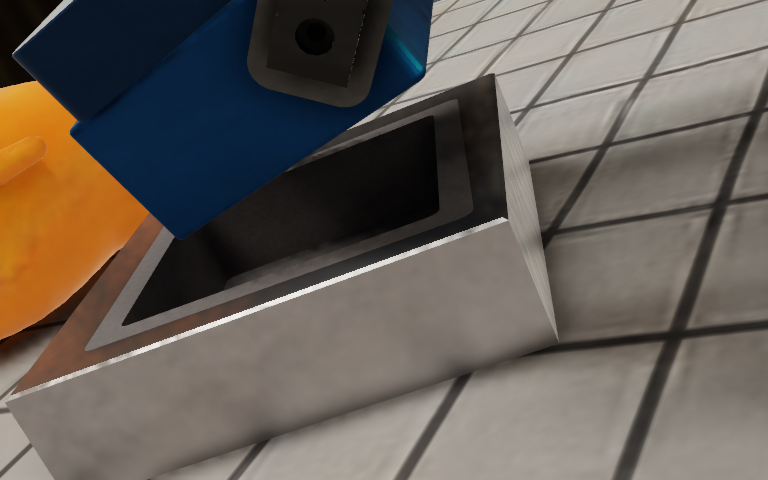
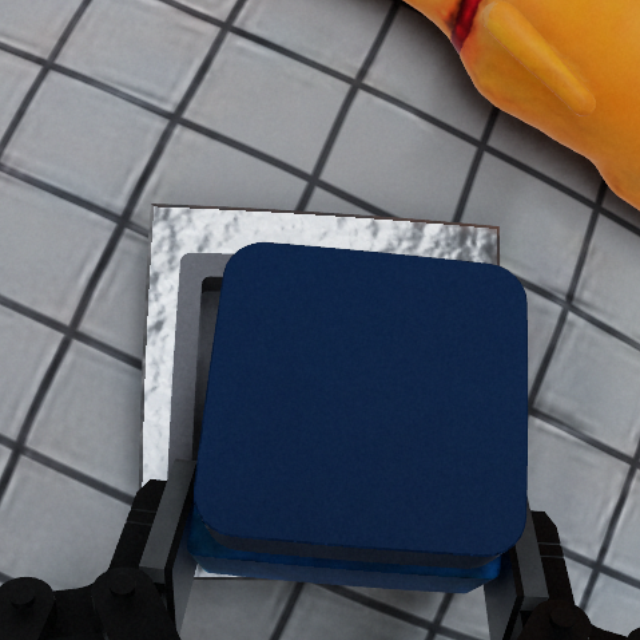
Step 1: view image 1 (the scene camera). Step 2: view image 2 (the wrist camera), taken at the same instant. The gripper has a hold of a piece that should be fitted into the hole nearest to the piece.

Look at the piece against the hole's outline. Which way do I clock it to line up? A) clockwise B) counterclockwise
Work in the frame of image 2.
B

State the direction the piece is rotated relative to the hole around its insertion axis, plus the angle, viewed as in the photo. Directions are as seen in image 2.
clockwise, 8°

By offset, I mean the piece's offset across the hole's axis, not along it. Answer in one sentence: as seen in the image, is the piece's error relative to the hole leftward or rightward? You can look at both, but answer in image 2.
Its error is rightward.

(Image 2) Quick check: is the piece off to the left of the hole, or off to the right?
It's off to the right.

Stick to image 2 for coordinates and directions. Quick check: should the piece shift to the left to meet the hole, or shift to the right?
It should shift to the left.

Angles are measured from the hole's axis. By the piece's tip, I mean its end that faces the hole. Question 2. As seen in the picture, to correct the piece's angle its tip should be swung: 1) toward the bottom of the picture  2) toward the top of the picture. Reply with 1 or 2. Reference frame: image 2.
2

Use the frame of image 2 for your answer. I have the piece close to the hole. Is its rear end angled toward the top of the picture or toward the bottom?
Top

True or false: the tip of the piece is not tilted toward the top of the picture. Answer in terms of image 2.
True

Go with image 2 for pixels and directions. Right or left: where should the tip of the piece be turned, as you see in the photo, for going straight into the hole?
left

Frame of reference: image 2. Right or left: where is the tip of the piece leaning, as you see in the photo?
right

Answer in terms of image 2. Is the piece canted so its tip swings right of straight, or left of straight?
Right

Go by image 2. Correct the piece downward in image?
No
